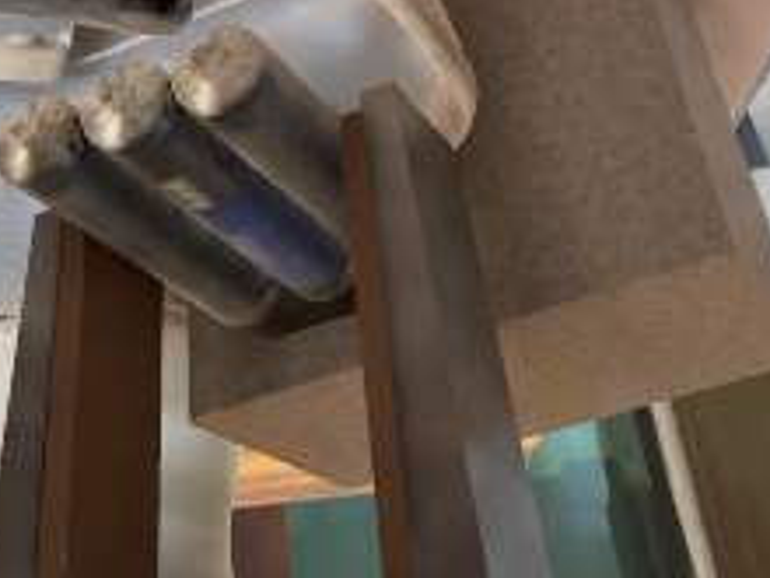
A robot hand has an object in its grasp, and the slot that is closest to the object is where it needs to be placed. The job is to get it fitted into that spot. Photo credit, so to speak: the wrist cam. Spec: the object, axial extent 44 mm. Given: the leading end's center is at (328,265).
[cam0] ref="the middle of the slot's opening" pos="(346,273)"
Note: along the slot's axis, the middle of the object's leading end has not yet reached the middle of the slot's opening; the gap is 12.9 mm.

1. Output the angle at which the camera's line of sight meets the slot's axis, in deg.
34 deg

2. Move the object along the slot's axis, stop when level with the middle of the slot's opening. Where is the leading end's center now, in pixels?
(377,297)

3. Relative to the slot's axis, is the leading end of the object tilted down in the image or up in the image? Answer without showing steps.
Down

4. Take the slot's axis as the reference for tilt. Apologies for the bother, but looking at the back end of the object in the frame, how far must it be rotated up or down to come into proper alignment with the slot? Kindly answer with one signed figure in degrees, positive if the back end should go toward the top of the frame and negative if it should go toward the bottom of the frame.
-2°

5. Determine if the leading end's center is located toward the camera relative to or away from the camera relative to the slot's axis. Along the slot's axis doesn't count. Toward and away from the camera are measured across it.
Toward
